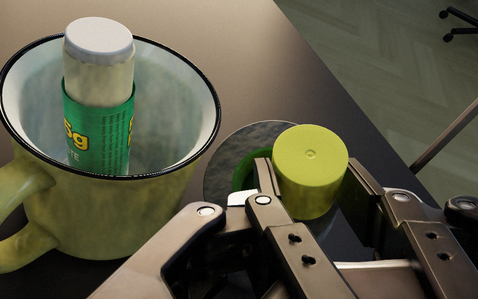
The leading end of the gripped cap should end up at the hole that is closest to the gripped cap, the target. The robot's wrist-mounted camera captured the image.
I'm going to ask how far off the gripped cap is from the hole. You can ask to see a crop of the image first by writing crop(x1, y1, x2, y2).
crop(250, 89, 460, 299)
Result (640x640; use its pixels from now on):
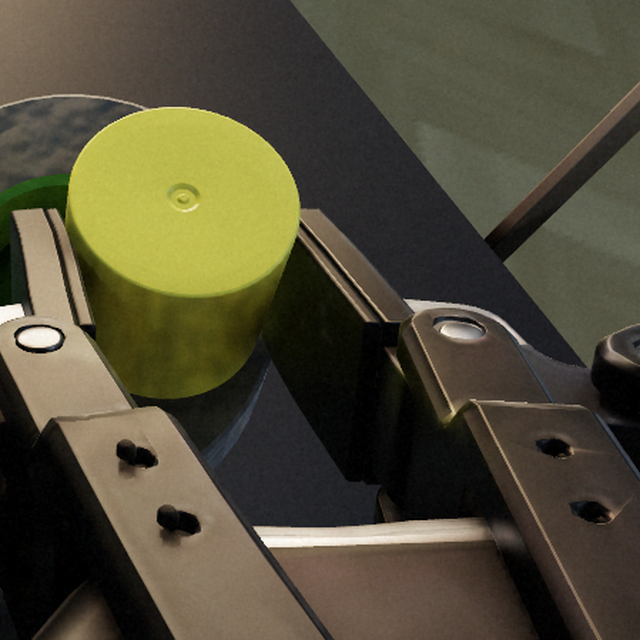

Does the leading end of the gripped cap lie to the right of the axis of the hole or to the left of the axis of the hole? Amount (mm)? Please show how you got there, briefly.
Leading end at (158, 305), hole at (62, 285)
Gap along the axis ≈ 5.2 mm
Pushed straight in, it lands at (158, 315)
Its miss has a component of 90.4 px to the right
Scale that way ≈ 6.52 px/mm
Offset = 90.4 / 6.52 = 13.9 mm
=> 13.9 mm right

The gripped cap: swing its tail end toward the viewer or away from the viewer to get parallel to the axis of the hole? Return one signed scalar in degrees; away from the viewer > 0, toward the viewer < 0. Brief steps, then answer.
Leading end at (158, 305)
20 mm back along its center line: (175, 234)
If it were straight, that would be at (157, 265)
The difference has a component of 29.6 px away from the viewer
At about 7.1 px/mm, that's 29.6 / 7.1 = 4.2 mm
Its tail end leans asin(4.2 / 20) = 12° that way, so its leading end points toward the viewer
=> -12

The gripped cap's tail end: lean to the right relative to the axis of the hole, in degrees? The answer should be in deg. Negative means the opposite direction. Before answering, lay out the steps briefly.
Leading end at (158, 305)
20 mm back along its center line: (175, 234)
If it were straight, that would be at (157, 265)
The difference has a component of 22.3 px to the right
At about 7.52 px/mm, that's 22.3 / 7.52 = 3.0 mm
Its tail end leans asin(3.0 / 20) = 9° that way, so its leading end points to the left
=> 9

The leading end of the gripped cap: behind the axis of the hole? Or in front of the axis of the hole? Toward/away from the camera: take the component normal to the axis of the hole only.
in front

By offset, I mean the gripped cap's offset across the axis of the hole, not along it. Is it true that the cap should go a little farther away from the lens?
Yes

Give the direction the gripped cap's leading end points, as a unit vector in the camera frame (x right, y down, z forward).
[0.02, 0.57, 0.82]

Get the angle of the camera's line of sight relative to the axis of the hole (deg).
17
